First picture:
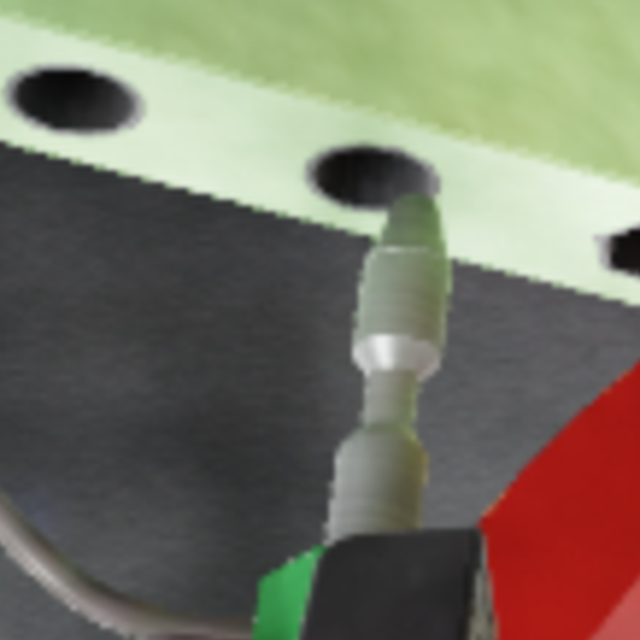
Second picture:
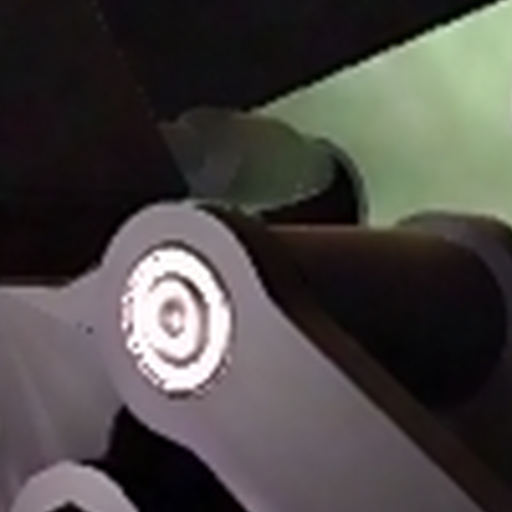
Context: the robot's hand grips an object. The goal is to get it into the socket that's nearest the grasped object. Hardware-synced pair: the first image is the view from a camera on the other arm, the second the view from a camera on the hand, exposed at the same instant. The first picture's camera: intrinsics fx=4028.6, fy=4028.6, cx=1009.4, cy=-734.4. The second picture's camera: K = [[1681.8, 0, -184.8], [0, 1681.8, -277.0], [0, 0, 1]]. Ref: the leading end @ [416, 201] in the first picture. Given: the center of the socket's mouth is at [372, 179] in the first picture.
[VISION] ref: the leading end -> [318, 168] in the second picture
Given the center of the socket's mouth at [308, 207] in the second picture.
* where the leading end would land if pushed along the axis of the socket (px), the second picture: [335, 171]

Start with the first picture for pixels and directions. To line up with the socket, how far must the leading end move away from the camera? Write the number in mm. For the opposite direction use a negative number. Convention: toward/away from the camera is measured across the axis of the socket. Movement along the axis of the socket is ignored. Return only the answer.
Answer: 0.7
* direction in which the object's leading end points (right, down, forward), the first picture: [0.02, -0.74, 0.67]
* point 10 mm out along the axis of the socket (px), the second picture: [211, 195]
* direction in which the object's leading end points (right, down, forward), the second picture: [0.80, 0.23, 0.55]
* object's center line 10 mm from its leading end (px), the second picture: [220, 156]
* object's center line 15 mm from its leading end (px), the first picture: [390, 401]
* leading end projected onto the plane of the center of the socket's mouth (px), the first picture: [419, 178]
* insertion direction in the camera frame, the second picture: [0.81, 0.23, 0.54]
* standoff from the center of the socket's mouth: 1.8 mm
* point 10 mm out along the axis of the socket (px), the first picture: [354, 308]
